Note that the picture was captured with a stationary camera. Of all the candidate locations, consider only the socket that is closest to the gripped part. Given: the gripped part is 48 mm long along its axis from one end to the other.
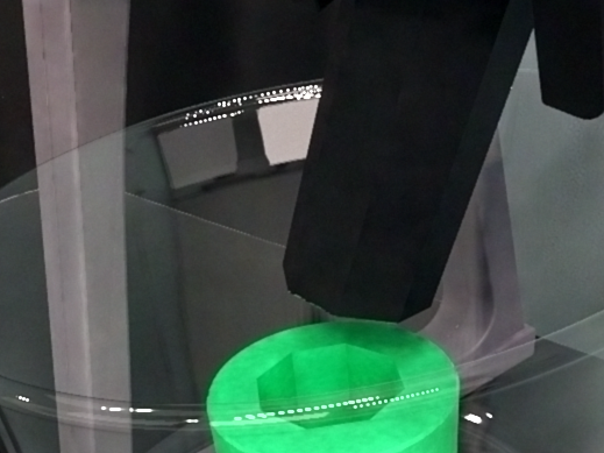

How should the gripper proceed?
Tilt the gripped part's back end 18 degrees left, pivoting on its bottom. Move the gripped part 5 mm left and 5 mm to the near side. Then guide it straight in.
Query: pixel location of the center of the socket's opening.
(327, 383)
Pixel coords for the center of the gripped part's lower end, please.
(353, 287)
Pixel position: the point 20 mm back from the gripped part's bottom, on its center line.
(396, 142)
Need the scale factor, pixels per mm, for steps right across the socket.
6.9
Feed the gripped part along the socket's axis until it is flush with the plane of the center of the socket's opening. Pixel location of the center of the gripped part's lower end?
(358, 363)
